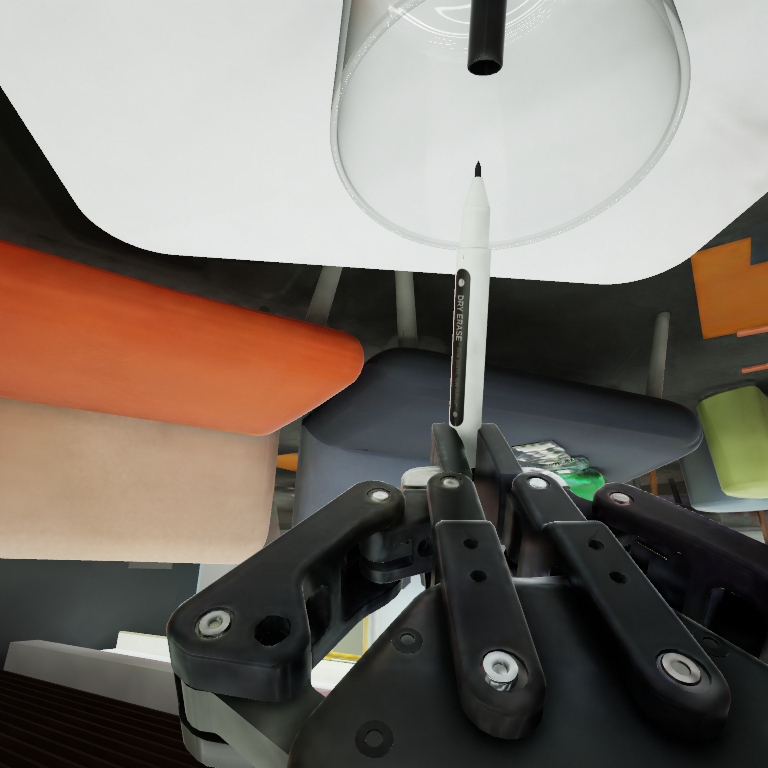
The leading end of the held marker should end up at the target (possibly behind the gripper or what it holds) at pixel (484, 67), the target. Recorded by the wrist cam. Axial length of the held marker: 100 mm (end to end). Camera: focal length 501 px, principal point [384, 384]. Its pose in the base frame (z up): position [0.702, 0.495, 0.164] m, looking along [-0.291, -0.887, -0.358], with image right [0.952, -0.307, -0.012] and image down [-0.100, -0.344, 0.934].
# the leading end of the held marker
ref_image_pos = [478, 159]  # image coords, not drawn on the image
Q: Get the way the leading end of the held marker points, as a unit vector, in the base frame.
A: [0.17, 0.51, -0.85]
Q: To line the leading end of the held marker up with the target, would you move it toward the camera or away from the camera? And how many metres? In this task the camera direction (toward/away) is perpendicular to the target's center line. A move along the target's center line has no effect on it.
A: Toward, 0.0003 m
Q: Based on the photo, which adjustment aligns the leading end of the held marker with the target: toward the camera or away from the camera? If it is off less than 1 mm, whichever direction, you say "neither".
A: neither
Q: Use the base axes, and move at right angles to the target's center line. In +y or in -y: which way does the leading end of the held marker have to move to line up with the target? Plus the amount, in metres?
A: +y, 0.0002 m
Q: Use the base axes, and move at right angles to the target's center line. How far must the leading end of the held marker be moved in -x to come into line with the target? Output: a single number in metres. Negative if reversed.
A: -0.0003
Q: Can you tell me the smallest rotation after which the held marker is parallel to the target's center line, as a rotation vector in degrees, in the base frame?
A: [-4, 0, -1]
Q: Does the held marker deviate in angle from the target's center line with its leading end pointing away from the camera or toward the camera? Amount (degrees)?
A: Toward, 4 deg
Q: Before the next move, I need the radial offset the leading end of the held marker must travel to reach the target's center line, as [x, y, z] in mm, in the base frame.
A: [0.3, 0.2, 0.2]
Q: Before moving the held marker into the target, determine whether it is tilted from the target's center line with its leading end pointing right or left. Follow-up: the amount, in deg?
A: 0 deg
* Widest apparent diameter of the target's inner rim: 31 px
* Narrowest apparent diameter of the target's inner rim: 15 px
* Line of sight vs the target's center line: 65 deg
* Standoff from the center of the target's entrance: 0.0254 m
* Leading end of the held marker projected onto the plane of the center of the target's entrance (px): [483, 68]
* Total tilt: 4 deg
